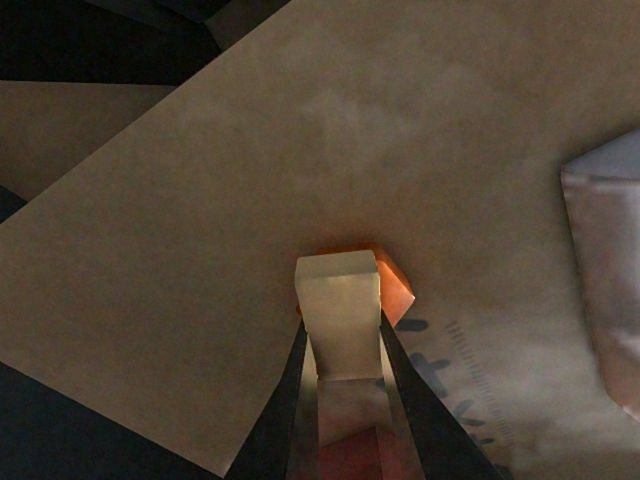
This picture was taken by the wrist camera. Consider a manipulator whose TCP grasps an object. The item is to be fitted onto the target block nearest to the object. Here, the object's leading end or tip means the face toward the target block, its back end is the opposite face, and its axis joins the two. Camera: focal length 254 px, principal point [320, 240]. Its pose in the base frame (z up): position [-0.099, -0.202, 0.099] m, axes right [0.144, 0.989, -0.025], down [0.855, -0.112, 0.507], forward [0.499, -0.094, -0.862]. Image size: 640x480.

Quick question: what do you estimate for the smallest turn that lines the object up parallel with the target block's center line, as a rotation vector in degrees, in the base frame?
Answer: [0, 1, 0]
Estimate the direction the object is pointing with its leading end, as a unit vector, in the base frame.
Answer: [0.01, -0.01, -1.00]
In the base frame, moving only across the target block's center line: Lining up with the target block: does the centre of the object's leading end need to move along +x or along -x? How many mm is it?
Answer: 2.5 mm +x
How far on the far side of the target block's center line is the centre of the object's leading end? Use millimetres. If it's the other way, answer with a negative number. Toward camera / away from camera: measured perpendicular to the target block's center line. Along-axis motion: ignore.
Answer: -2.4
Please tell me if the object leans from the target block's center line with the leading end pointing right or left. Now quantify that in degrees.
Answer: 0°
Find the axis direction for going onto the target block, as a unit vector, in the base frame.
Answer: [0.00, 0.00, -1.00]
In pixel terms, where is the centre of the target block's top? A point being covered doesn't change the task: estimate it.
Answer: [353, 305]
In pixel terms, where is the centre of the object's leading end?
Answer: [342, 307]
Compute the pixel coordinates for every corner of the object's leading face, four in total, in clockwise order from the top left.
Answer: [297, 256], [372, 247], [377, 348], [318, 353]
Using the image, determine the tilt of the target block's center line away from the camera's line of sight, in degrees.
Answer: 45
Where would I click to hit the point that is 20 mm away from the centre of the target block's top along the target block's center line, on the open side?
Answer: [358, 343]
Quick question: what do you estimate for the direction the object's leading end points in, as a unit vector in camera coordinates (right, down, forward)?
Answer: [0.02, -0.49, 0.87]
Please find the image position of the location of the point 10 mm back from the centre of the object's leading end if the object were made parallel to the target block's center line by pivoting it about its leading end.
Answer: [343, 326]
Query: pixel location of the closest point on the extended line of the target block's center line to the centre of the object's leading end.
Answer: [354, 310]
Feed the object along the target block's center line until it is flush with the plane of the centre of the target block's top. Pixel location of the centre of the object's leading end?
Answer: [341, 302]
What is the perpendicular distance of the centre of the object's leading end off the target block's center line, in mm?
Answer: 5.8
